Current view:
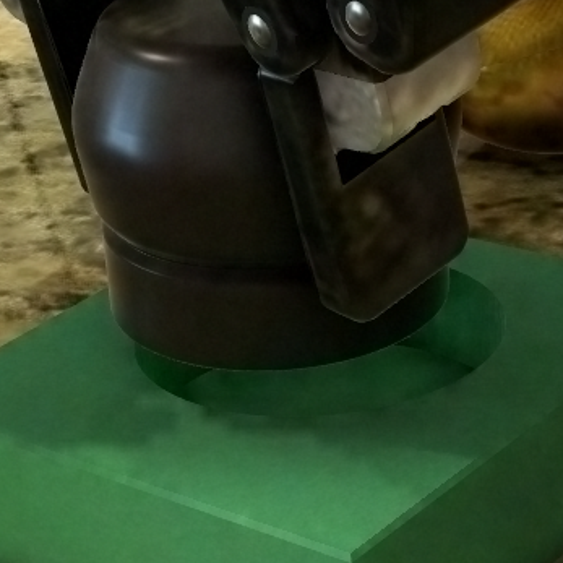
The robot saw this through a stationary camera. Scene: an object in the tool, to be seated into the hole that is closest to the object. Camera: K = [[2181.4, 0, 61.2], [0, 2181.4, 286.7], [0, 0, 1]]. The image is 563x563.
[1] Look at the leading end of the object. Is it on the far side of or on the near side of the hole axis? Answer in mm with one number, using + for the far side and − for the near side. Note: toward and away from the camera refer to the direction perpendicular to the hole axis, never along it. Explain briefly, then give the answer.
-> Lower end at [278, 294], hole at [317, 328]
Gap along the axis ≈ 9.1 mm
Pushed straight in, it lands at [284, 352]
Its miss has a component of 20.7 px to the near side
Scale that way ≈ 3.05 px/mm
Offset = 20.7 / 3.05 = 6.8 mm
So: -6.8
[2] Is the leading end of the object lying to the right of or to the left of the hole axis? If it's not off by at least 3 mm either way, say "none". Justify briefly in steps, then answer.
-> Lower end at [278, 294], hole at [317, 328]
Gap along the axis ≈ 9.1 mm
Pushed straight in, it lands at [284, 352]
Its miss has a component of 35.8 px left
Scale that way ≈ 7.03 px/mm
Offset = 35.8 / 7.03 = 5.1 mm
So: left
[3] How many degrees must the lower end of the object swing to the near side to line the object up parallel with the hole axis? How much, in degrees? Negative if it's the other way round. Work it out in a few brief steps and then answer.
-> Lower end at [278, 294]
20 mm back along its center line: [270, 162]
If it were straight, that would be at [266, 161]
The difference has a component of 1.1 px to the near side
At about 2.65 px/mm, that's 1.1 / 2.65 = 0.4 mm
Its rear end leans asin(0.4 / 20) = 1° that way, so its lower end points to the far side
So: 1
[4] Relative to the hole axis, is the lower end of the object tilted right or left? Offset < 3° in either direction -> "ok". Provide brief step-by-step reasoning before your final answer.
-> Lower end at [278, 294]
20 mm back along its center line: [270, 162]
If it were straight, that would be at [266, 161]
The difference has a component of 3.4 px right
At about 7.37 px/mm, that's 3.4 / 7.37 = 0.5 mm
Its rear end leans asin(0.5 / 20) = 1° that way, so its lower end points left
So: ok
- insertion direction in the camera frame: [0.12, 0.91, 0.40]
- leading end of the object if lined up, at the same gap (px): [313, 271]
